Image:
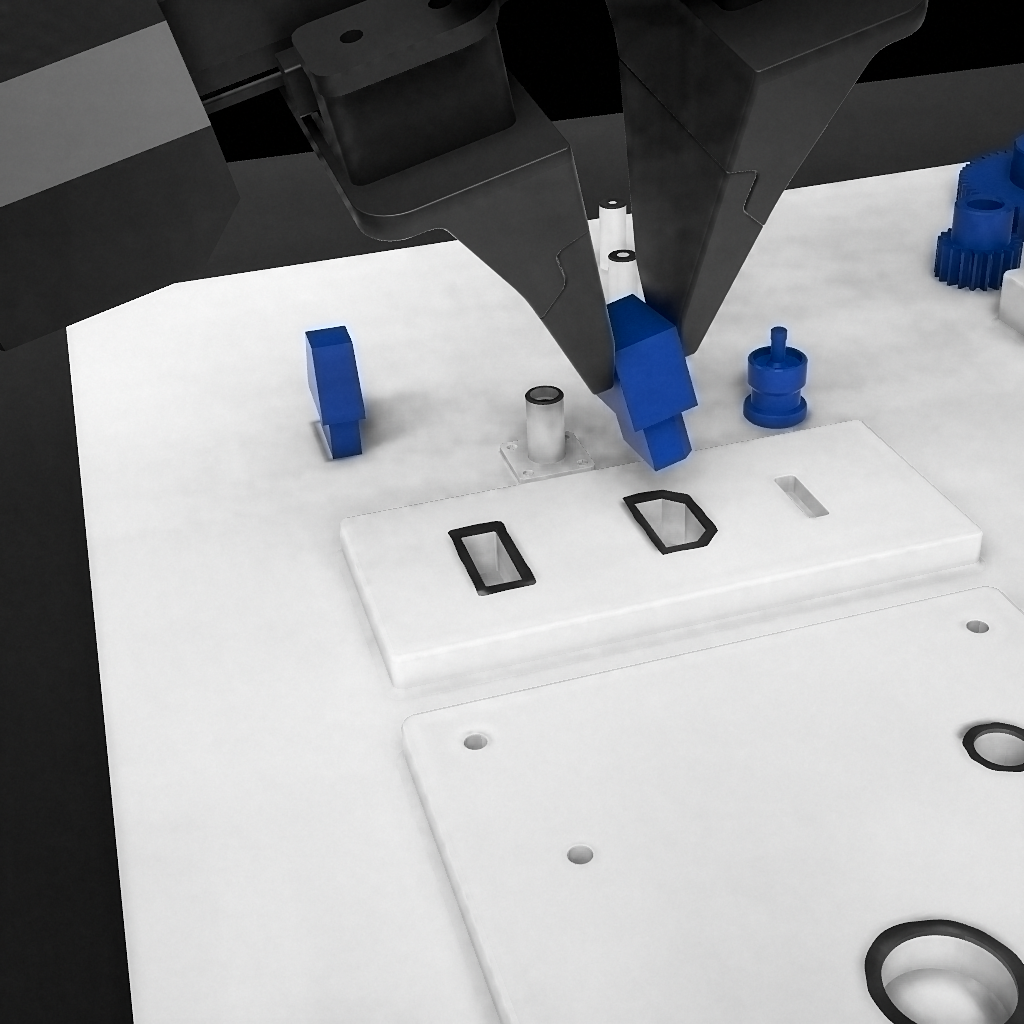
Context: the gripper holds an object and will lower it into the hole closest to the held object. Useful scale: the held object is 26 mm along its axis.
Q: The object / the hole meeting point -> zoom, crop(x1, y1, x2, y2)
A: crop(350, 250, 750, 650)
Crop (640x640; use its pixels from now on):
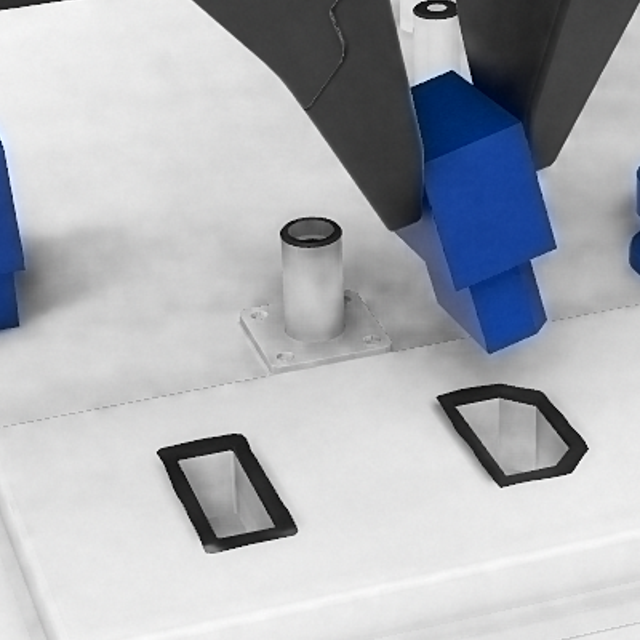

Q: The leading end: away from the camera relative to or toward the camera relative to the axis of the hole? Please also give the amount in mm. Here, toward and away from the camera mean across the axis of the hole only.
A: Toward, 8.6 mm

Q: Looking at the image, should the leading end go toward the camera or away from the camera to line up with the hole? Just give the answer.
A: Away

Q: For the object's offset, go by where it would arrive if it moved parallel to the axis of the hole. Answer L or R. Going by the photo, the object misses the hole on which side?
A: L

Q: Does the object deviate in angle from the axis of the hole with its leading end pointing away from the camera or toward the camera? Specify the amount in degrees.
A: 0 deg

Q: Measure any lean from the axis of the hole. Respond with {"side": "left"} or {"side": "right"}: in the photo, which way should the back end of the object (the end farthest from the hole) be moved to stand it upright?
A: {"side": "right"}

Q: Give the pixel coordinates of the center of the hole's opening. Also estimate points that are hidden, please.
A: (515, 430)

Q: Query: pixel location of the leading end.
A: (494, 314)

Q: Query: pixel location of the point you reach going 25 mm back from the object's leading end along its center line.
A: (437, 121)

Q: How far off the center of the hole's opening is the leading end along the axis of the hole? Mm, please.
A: 21.0 mm

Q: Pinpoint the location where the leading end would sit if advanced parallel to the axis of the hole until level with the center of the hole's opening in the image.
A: (493, 467)

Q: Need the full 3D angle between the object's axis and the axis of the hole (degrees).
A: 15 deg
